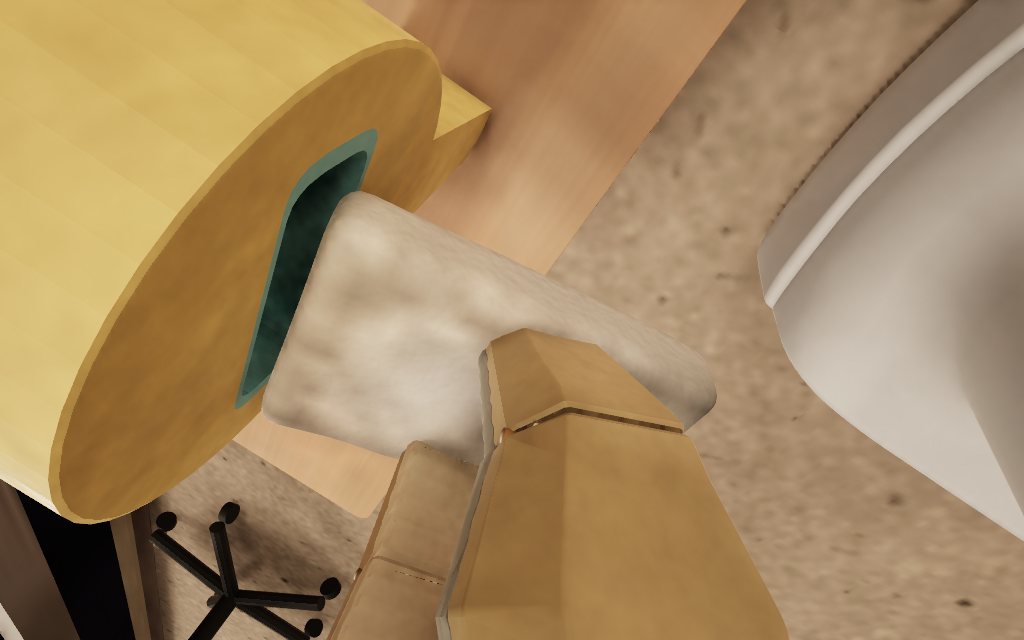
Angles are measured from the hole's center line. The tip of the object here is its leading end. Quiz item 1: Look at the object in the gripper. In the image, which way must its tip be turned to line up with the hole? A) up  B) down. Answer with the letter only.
A
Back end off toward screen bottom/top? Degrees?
Toward screen top, 14°
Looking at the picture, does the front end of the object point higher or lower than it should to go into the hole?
lower
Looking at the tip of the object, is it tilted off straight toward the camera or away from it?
Toward
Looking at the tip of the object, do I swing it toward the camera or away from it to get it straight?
Away
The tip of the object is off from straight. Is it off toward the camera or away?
toward
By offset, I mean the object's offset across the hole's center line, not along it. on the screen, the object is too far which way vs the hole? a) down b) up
a
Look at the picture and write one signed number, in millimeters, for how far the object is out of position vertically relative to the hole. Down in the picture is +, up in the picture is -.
+5.2 mm
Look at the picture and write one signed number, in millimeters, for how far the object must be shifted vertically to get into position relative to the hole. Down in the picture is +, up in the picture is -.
-5.2 mm
